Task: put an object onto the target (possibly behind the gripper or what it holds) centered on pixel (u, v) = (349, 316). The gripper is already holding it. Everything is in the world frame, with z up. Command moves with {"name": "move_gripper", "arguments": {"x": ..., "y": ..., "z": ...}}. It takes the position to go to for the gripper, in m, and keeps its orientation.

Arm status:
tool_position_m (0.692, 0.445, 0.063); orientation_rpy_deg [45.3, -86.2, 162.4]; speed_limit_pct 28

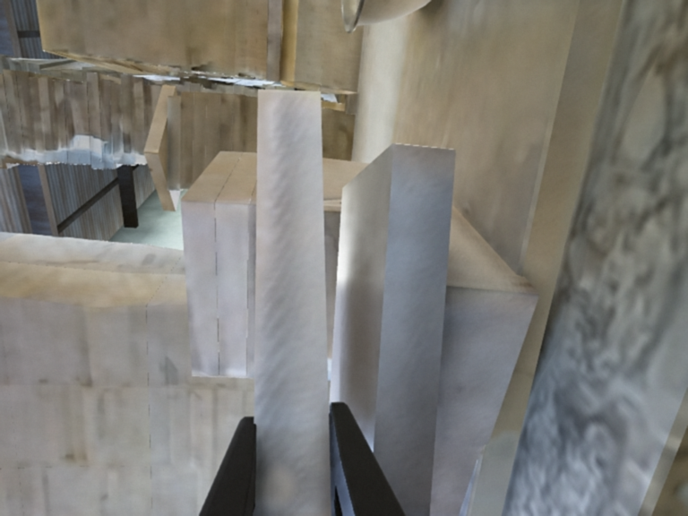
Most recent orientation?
[45.3, -86.2, 162.4]

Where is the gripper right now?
(0.692, 0.445, 0.063)

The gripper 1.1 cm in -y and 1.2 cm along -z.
{"name": "move_gripper", "arguments": {"x": 0.692, "y": 0.434, "z": 0.051}}
